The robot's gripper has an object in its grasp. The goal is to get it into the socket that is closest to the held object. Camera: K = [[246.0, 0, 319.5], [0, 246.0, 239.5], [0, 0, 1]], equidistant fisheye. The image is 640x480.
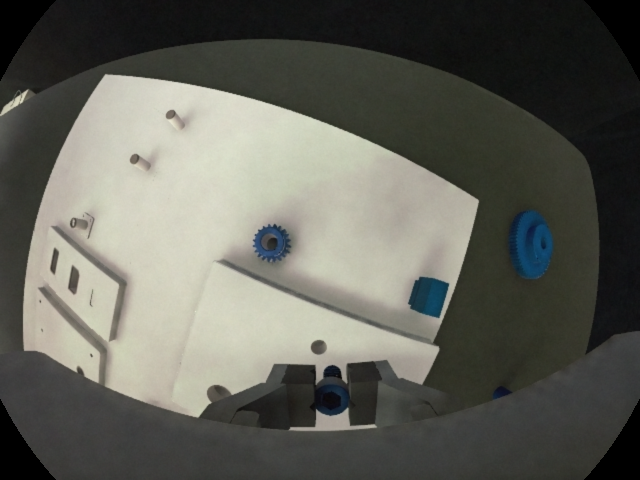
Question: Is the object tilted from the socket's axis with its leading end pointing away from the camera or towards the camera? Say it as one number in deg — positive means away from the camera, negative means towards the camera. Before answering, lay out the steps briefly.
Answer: If it were straight, the object would be seen about 27° from end-on
It's seen about 21° from end-on
Its back end leans 27 - 21 = 6° towards the camera, so its leading end points away from the camera
=> 6
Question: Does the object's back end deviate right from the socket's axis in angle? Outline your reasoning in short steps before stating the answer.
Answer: Leading end at (332, 372)
20 mm back along its center line: (331, 391)
If it were straight, that would be at (338, 395)
The difference has a component of 5.6 px left
At about 2.74 px/mm, that's 5.6 / 2.74 = 2.0 mm
Its back end leans asin(2.0 / 20) = 6° that way, so its leading end points right
=> no
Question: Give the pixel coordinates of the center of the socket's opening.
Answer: (319, 347)
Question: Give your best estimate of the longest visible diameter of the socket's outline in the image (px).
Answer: 16 px
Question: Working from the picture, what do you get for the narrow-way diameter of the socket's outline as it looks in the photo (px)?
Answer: 14 px
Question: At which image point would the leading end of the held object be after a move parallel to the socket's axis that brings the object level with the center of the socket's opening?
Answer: (325, 347)
